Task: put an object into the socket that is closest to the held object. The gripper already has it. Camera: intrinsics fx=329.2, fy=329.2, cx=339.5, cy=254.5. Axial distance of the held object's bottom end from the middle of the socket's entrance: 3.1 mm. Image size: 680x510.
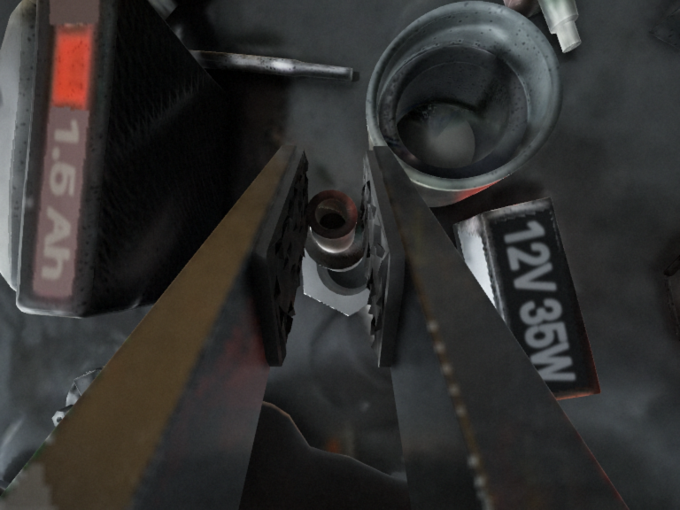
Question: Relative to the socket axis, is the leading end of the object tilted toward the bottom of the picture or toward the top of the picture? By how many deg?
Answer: 8.0° down
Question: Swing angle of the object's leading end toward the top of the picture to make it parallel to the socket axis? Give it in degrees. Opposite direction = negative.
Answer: 8.0
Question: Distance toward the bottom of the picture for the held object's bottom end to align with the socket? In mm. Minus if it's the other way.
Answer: 7
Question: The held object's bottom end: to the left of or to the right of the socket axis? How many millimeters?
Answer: 2 mm left
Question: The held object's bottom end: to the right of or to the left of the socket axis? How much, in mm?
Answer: 2 mm left
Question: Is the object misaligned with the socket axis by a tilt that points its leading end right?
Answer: No
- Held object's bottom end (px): (340, 246)
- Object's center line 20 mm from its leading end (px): (337, 236)
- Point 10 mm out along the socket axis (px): (343, 266)
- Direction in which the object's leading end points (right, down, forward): [0.05, 0.14, 0.99]
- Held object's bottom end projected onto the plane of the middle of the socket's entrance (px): (340, 246)
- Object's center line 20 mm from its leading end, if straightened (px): (334, 245)
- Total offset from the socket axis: 8 mm
